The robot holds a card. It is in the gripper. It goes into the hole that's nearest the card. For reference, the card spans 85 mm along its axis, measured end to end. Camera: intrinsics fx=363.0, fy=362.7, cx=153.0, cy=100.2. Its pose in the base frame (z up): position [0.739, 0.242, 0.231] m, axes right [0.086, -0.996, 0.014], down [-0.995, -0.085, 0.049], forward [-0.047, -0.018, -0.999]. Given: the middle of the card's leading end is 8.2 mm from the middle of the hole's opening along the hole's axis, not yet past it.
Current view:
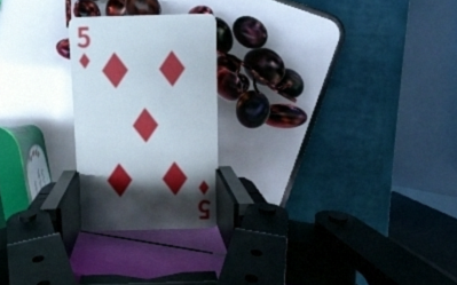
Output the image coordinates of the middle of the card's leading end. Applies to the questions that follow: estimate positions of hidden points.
(149, 229)
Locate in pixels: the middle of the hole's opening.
(146, 241)
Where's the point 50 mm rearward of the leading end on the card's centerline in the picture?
(145, 107)
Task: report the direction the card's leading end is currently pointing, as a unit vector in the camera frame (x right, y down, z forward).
[0.03, 0.99, 0.11]
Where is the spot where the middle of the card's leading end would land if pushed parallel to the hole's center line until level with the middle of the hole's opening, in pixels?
(146, 249)
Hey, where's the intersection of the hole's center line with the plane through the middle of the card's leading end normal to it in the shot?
(150, 223)
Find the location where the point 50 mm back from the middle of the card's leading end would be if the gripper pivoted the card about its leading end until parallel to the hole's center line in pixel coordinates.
(170, 108)
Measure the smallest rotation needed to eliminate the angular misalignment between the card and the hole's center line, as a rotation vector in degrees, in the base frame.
[0, 3, -11]
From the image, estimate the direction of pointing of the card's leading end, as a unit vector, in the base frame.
[-0.99, -0.12, -0.06]
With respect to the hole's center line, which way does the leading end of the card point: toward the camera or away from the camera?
Away
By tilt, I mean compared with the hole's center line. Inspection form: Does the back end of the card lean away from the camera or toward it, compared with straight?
The back end leans 4° toward the camera.
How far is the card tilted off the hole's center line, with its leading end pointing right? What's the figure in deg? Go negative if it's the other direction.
11
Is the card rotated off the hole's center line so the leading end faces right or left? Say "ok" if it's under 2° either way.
Right
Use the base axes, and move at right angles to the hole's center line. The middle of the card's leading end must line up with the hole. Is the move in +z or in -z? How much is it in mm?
-z, 6.8 mm
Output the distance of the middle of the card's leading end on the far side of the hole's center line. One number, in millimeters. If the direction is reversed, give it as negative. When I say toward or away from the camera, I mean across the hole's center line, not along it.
-6.8
